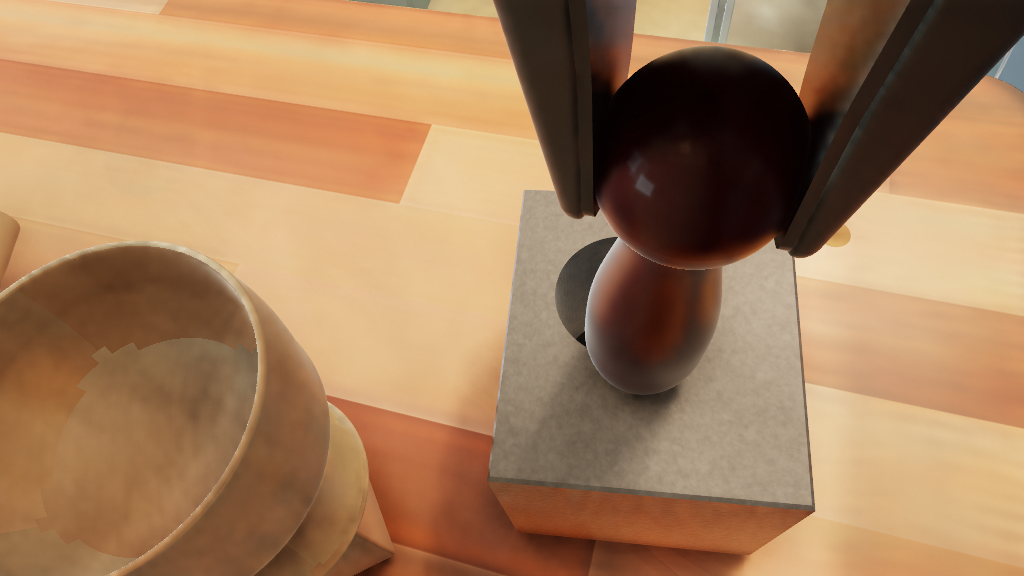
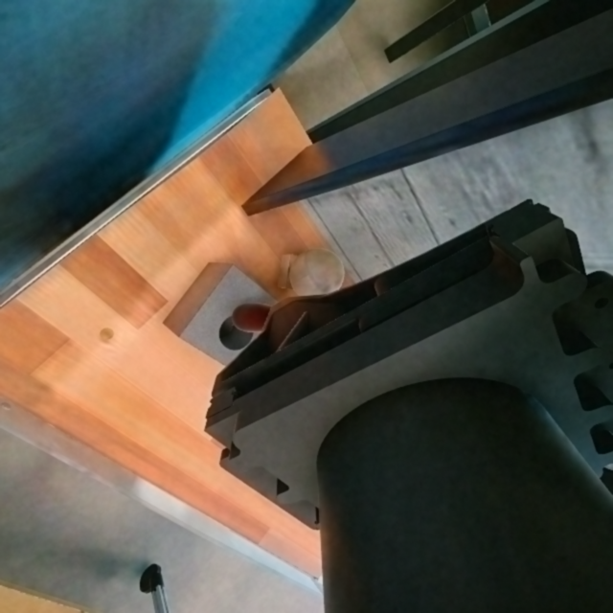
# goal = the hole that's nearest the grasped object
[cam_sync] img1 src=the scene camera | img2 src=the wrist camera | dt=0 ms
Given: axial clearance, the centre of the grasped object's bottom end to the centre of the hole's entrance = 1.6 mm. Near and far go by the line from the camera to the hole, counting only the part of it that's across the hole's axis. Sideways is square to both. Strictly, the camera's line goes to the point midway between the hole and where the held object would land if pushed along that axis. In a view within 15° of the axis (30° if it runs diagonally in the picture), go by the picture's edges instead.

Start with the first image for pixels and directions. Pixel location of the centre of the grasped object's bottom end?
(640,346)
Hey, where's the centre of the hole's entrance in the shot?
(622,294)
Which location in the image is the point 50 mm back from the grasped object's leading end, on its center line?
(677,226)
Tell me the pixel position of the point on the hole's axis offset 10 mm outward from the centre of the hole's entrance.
(624,267)
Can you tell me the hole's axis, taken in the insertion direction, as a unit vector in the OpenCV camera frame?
[0.10, 0.46, 0.88]
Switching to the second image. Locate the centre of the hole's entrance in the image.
(236,332)
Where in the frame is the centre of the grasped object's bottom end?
(243,317)
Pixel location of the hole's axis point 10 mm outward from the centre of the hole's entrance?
(242,335)
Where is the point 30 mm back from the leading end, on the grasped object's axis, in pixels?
(265,317)
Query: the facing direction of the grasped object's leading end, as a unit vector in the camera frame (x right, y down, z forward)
[-0.60, 0.01, 0.80]
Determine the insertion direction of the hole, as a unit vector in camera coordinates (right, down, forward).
[-0.54, -0.12, 0.83]
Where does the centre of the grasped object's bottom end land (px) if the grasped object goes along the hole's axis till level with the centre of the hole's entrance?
(242,316)
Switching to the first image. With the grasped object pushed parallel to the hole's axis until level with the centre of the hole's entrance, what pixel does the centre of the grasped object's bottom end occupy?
(640,349)
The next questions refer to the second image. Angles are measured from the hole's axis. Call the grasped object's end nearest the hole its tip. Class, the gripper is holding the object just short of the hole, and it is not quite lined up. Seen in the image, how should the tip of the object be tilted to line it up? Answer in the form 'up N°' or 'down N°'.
up 9°
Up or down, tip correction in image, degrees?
Up 9°
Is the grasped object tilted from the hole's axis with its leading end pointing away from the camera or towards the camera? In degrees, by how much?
0°
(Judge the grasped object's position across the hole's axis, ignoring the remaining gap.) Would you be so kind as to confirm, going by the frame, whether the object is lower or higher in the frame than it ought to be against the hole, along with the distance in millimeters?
Higher, 11.0 mm
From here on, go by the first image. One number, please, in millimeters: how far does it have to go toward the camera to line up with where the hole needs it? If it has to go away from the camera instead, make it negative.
-10.3 mm
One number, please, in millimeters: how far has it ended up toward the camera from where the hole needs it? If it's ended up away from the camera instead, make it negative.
+10.3 mm
